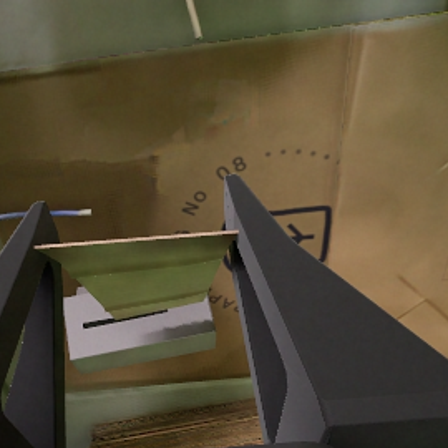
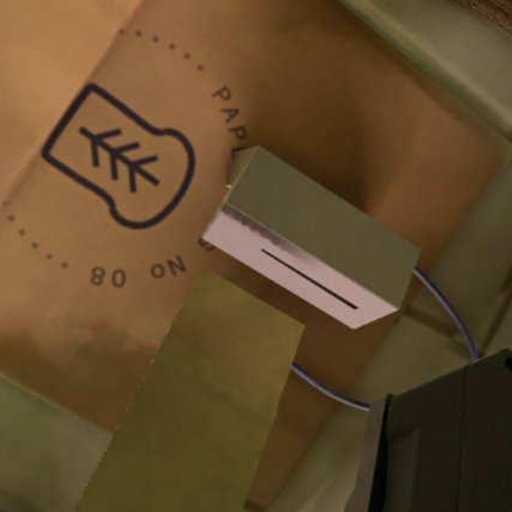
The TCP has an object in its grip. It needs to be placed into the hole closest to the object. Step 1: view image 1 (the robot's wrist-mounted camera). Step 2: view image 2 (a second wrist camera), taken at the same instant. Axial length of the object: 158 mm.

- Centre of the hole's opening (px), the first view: [125, 317]
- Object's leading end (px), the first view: [159, 310]
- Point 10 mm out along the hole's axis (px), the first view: [122, 311]
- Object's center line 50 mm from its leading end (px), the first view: [155, 297]
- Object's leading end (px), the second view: [254, 296]
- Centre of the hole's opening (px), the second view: [309, 279]
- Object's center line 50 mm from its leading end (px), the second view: [205, 413]
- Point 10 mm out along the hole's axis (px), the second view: [300, 300]
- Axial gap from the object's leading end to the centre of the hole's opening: 22.5 mm
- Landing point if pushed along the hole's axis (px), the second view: [278, 248]
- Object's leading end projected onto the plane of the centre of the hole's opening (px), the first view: [162, 325]
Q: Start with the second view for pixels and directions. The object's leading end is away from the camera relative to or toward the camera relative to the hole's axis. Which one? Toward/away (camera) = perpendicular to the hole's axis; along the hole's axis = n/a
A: Toward
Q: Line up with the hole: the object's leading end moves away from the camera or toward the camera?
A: Away
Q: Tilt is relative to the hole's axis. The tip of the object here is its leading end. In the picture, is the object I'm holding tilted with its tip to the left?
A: Yes
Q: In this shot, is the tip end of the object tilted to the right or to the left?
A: It's tilted to the left.
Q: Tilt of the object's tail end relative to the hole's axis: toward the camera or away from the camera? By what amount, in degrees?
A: Toward, 15°
